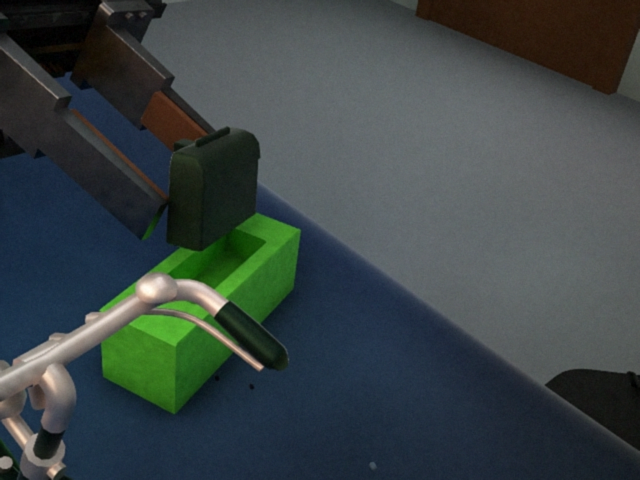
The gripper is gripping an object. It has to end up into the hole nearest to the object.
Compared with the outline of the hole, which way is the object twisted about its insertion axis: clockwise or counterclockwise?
It's twisted counterclockwise.
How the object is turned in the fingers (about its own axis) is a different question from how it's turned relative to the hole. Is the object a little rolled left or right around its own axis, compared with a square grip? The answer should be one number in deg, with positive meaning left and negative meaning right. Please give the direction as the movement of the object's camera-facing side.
-7
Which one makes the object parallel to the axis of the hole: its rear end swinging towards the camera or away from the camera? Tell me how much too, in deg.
10 degrees towards
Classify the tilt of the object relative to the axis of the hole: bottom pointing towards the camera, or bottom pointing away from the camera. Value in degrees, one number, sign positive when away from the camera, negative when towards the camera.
-10
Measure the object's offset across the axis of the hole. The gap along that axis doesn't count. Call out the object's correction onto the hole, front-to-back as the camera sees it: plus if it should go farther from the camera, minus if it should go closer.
-4.3 mm
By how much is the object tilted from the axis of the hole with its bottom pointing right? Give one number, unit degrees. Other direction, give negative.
-1
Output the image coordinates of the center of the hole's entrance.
(213, 262)
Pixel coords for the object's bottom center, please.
(213, 228)
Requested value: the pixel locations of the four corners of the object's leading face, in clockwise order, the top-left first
(164, 243), (224, 206), (256, 214), (200, 254)
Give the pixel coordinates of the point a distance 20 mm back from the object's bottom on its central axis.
(217, 174)
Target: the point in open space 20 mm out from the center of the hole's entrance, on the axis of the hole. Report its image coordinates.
(215, 214)
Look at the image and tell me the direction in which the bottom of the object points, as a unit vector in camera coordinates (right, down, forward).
[-0.12, 0.91, 0.40]
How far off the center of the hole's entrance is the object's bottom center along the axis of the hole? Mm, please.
11.7 mm
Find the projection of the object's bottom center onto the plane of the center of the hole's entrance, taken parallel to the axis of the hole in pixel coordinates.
(212, 255)
